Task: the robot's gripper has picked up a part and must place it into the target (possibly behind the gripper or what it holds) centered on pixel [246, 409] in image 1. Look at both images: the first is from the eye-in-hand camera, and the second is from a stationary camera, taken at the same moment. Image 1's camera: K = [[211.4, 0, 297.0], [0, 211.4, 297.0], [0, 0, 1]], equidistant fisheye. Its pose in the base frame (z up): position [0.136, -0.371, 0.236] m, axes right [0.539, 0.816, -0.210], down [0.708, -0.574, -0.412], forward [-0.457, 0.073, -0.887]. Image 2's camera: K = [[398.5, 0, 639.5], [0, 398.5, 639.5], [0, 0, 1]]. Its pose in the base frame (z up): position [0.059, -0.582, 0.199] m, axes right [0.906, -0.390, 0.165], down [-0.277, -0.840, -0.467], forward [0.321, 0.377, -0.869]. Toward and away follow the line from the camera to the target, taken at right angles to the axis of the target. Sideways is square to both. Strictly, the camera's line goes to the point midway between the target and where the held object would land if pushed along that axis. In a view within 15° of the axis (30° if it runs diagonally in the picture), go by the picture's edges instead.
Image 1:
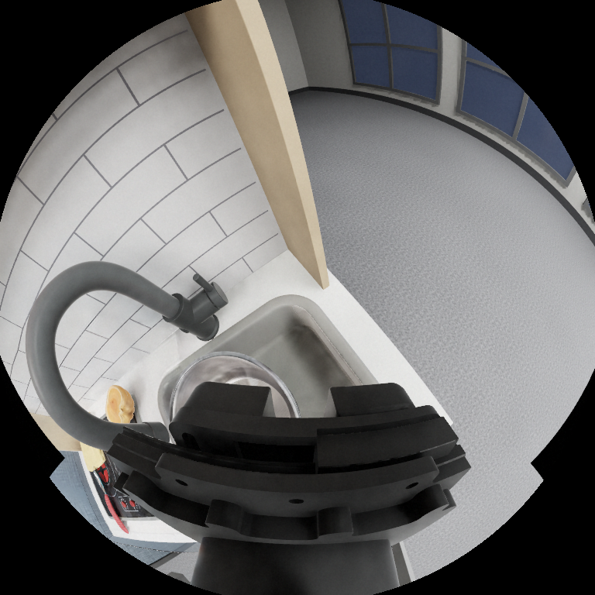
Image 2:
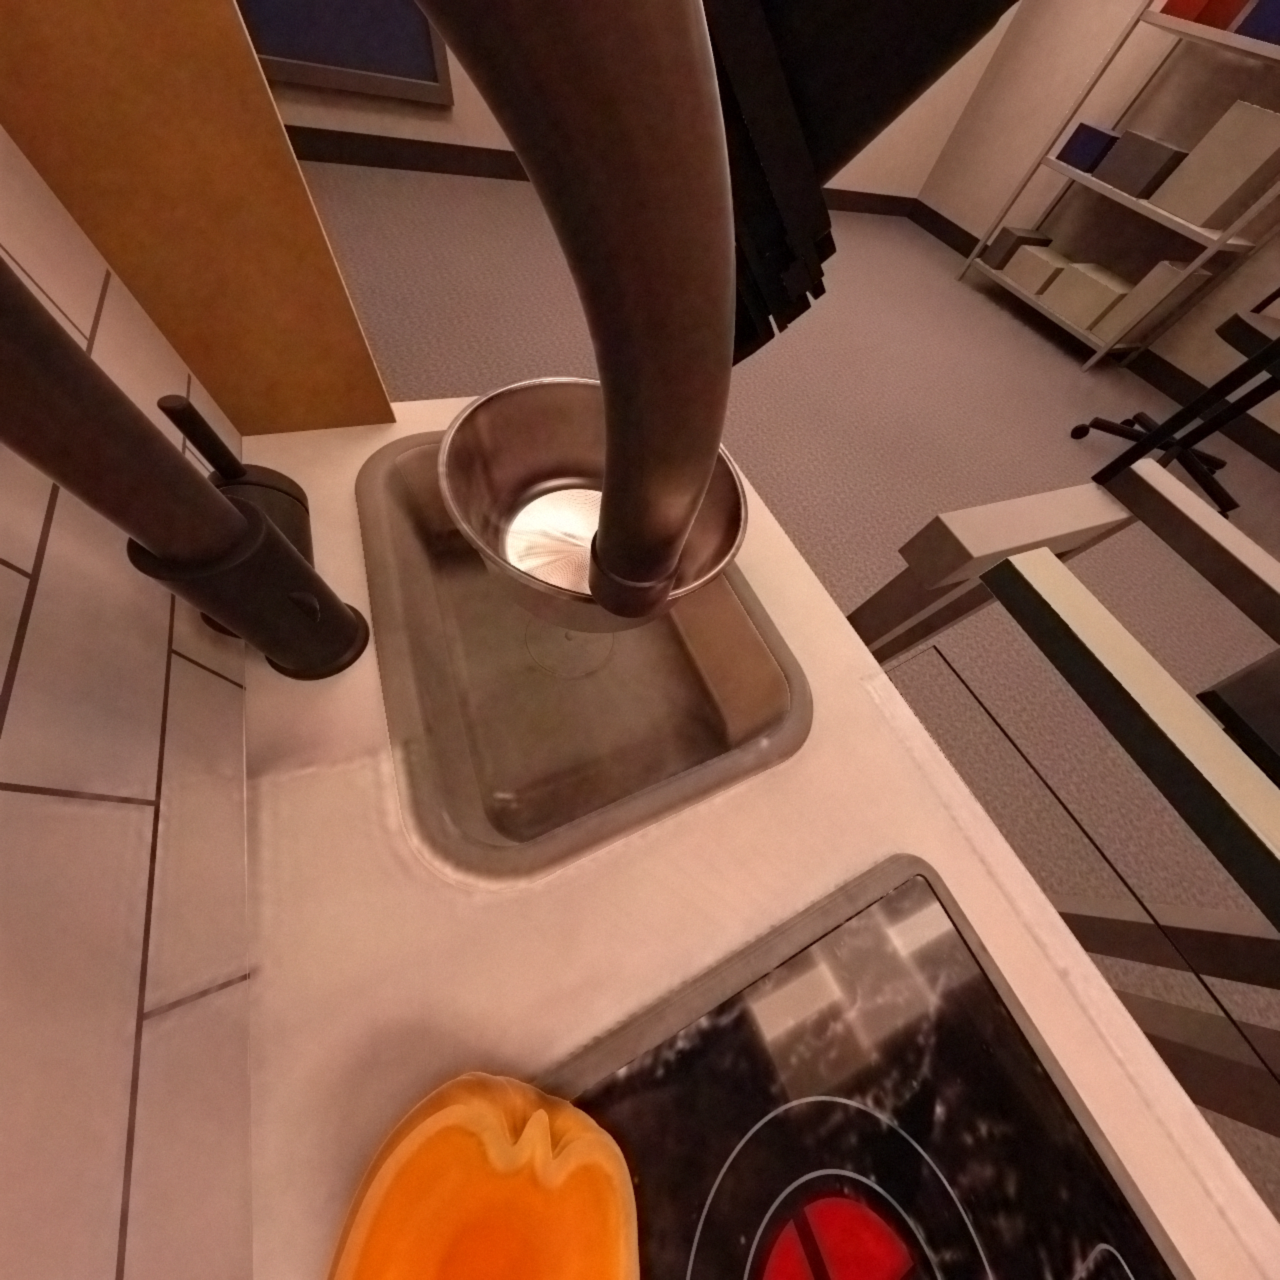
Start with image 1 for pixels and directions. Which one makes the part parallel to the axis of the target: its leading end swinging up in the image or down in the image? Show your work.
Leading end at [250, 418]
10 mm back along its center line: [246, 419]
If it were straight, that would be at [246, 419]
The difference has a component of 0.6 px down in the image
At about 1.06 px/mm, that's 0.6 / 1.06 = 0.6 mm
Its tail end leans asin(0.6 / 10) = 3° that way, so its leading end points up in the image
Answer: down

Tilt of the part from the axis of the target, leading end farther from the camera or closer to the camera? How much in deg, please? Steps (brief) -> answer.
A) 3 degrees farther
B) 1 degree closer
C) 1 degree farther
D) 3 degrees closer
If it were straight, the part would be seen about 25° from end-on
It's seen about 28° from end-on
Its tail end leans 28 - 25 = 3° farther from the camera, so its leading end points closer to the camera
Answer: D

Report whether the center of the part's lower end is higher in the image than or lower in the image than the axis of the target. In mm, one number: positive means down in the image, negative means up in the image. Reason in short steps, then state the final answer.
Leading end at [250, 418], target at [246, 409]
Gap along the axis ≈ 10.1 mm
Pushed straight in, it lands at [255, 417]
Its miss has a component of 9.3 px down in the image
Scale that way ≈ 0.96 px/mm
Offset = 9.3 / 0.96 = 9.7 mm
Answer: 9.7

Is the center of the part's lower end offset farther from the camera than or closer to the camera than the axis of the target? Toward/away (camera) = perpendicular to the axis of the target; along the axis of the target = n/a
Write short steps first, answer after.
Image 1: leading end at [250, 418], target at [246, 409]
Image 2: leading end at [591, 549], target at [571, 573]
Let g be the gap along the axis, d the offset away from image 1's camera, and s the offset downward in image 1
s ≈ 9.7 mm
In image 1 it looks -2.9 mm out along the axis: 0.44 g + 0.9 d - 0.04 s = -2.9
In image 2 it looks 12.6 mm out along the axis: 0.6 g - 0.8 d + 0.03 s = 12.6
Solving: g = 10.2 mm, d = -7.8 mm
Answer: closer
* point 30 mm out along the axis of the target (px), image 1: [231, 411]
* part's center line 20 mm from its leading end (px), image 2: [596, 521]
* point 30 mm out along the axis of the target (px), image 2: [572, 532]
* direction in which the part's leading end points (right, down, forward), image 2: [-0.23, 0.43, 0.87]
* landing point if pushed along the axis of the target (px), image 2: [590, 562]

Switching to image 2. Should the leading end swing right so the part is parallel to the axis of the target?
yes

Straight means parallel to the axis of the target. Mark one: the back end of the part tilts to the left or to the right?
right

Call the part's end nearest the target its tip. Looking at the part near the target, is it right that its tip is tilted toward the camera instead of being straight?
No

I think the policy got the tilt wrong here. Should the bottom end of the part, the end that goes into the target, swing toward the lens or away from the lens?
toward
